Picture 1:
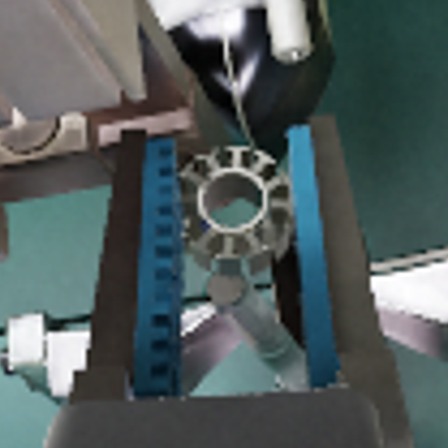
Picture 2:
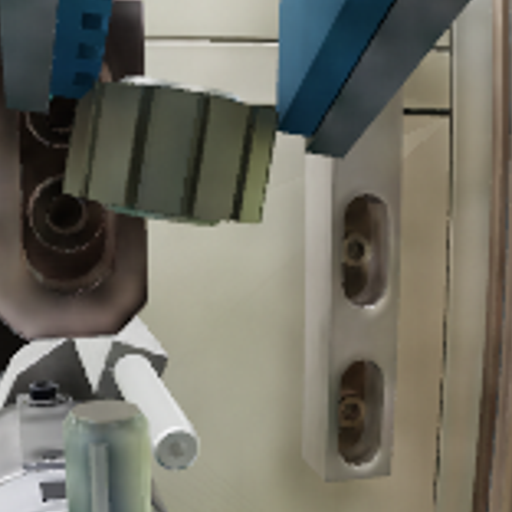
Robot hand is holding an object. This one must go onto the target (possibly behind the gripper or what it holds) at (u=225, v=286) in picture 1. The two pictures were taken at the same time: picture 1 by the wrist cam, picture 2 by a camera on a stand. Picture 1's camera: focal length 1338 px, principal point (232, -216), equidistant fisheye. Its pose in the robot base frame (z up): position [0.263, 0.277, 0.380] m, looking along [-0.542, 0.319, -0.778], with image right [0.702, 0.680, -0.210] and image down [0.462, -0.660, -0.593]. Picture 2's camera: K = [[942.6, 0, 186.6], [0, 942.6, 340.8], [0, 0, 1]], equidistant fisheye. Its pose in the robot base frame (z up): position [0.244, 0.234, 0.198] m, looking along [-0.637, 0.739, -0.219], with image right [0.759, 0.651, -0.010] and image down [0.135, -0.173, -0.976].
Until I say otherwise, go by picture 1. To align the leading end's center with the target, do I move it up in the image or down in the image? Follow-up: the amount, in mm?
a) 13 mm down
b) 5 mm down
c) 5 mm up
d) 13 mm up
b
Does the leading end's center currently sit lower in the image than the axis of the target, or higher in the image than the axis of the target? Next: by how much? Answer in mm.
5 mm higher
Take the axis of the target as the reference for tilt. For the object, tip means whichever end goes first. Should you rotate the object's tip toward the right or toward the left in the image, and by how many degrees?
Toward the right, 10°
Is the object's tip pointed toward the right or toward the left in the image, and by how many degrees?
Toward the left, 10°
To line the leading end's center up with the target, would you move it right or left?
Left
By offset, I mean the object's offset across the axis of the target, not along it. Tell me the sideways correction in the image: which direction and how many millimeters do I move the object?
Left, 5 mm
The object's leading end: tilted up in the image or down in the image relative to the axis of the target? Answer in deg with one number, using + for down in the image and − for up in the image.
0
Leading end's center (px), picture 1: (235, 224)
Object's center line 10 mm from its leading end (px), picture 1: (232, 202)
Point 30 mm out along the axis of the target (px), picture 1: (179, 230)
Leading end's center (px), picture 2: (160, 215)
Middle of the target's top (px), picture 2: (105, 409)
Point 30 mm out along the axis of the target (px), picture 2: (97, 48)
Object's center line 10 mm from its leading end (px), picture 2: (178, 102)
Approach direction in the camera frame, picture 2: [0.01, 0.98, 0.22]
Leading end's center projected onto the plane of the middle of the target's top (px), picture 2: (163, 391)
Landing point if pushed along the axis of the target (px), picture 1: (256, 254)
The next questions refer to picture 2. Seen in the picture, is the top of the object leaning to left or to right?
right
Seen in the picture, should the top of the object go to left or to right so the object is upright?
left
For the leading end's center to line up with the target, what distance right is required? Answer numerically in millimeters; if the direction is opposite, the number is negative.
-5
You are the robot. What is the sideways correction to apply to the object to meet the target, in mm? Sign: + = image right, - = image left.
-5 mm
